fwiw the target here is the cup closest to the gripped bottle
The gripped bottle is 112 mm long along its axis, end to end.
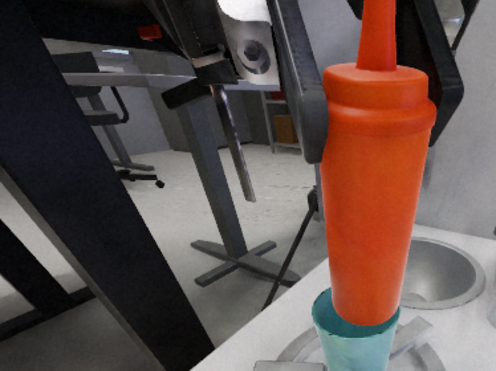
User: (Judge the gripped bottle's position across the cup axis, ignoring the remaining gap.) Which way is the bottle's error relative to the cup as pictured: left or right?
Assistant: Right
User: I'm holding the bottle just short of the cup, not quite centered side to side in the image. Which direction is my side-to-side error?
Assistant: Rightward.
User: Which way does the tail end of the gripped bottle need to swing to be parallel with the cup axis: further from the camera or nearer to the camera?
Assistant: further
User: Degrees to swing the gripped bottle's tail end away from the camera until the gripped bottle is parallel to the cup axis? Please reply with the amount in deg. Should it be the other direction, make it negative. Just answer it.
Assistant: +10
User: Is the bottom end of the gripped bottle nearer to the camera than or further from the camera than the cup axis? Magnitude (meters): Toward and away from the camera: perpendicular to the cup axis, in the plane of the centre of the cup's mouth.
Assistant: 0.0027 m nearer
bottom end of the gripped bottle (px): (365, 299)
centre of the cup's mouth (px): (356, 306)
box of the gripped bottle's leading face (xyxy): [332, 276, 398, 327]
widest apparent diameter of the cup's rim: 84 px
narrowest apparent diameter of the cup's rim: 56 px
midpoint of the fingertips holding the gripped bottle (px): (381, 133)
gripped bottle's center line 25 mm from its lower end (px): (367, 264)
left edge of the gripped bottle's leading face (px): (332, 299)
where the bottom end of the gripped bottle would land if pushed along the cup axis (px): (365, 309)
